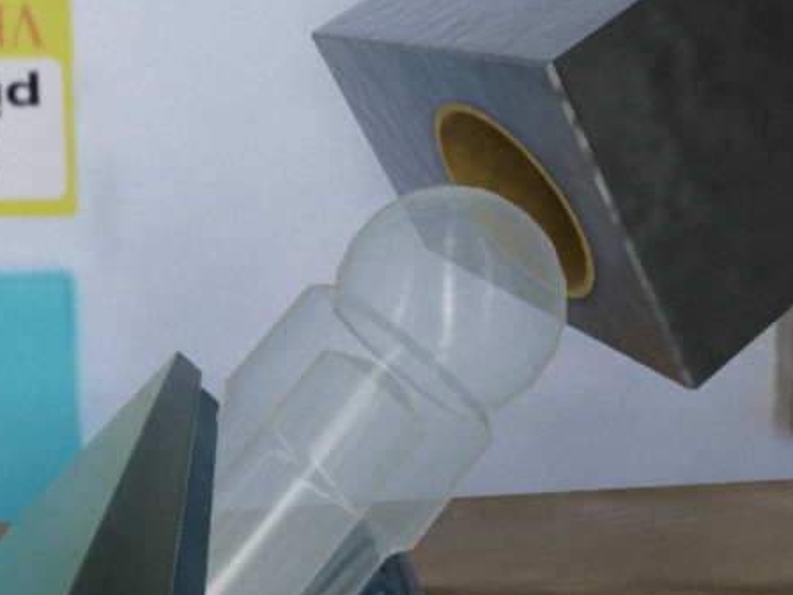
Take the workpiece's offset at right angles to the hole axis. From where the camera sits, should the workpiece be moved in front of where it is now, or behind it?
behind

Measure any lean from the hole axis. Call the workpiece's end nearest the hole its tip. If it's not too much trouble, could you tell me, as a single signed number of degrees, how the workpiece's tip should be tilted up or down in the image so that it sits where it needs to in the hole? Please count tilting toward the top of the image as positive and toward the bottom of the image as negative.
-13°

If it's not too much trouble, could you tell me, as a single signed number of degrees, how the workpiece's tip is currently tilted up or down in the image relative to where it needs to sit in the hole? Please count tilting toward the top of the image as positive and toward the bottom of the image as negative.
+13°

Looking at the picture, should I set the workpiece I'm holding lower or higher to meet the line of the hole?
higher

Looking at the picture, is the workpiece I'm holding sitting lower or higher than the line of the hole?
lower

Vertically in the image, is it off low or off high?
Low
